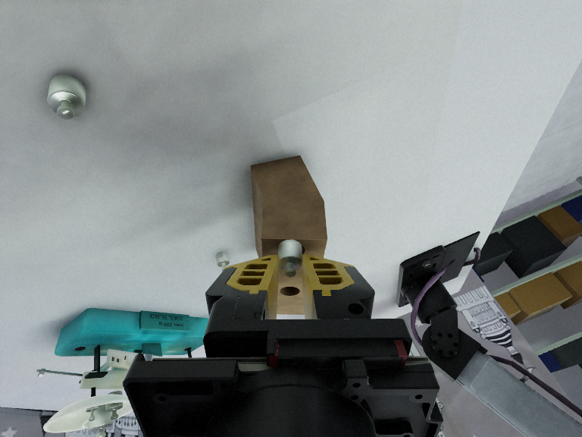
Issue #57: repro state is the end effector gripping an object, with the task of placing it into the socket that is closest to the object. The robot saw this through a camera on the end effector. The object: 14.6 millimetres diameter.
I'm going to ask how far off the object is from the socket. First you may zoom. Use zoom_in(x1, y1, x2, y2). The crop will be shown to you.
zoom_in(230, 190, 330, 290)
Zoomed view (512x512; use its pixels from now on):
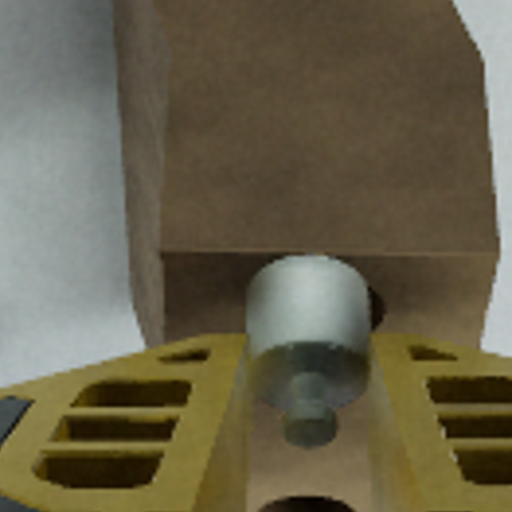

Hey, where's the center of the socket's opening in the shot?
(323, 311)

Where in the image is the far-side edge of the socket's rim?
(323, 345)

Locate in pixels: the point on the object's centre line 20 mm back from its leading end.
(309, 430)

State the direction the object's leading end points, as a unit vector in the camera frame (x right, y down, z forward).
[-0.02, -0.72, 0.69]

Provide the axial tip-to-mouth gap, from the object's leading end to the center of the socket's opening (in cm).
0.07 cm

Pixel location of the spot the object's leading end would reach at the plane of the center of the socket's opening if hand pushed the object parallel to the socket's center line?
(307, 286)

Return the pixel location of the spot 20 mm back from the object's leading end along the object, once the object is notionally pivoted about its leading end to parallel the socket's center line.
(307, 437)

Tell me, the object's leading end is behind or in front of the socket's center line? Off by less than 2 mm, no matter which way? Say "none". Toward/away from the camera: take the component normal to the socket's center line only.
In front

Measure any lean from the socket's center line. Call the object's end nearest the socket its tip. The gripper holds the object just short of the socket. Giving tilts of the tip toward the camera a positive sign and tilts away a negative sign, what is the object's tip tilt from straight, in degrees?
-5°

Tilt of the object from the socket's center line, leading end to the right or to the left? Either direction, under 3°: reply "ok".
ok
